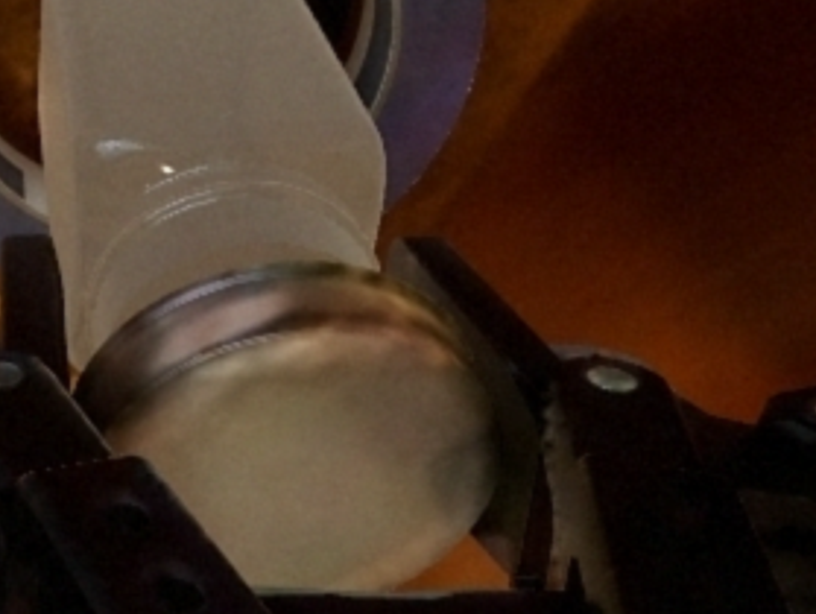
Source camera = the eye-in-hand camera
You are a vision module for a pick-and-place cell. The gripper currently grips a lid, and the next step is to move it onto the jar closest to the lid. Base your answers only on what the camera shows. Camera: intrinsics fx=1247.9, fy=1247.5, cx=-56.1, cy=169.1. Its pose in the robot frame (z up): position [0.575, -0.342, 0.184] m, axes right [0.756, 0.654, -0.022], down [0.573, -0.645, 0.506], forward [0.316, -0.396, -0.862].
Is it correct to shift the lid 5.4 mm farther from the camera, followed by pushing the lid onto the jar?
Not yet. Tilt the lid's rear end 3.8 degrees closer to the camera, pivoting on its leading end. Then make that move, and guide it straight on.

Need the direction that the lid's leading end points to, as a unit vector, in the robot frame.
[-0.06, 0.02, -1.00]

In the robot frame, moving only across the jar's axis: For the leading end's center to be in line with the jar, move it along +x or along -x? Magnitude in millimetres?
+x, 4.5 mm

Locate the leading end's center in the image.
(266, 417)

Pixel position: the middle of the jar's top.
(247, 364)

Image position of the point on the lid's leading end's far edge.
(303, 544)

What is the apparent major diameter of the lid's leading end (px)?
415 px

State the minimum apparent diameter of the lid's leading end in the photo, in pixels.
286 px

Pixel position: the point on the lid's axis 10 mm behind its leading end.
(288, 486)

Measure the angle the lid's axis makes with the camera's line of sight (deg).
47.0 degrees

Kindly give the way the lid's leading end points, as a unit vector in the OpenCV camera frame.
[-0.01, -0.56, 0.83]

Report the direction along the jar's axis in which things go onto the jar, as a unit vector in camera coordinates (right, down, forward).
[0.02, -0.51, 0.86]

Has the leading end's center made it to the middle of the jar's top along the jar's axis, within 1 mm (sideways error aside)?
No

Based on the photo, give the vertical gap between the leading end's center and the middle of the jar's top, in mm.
15.6 mm

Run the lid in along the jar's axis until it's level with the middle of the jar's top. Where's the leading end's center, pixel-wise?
(241, 331)

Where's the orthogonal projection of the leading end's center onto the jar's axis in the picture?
(273, 452)
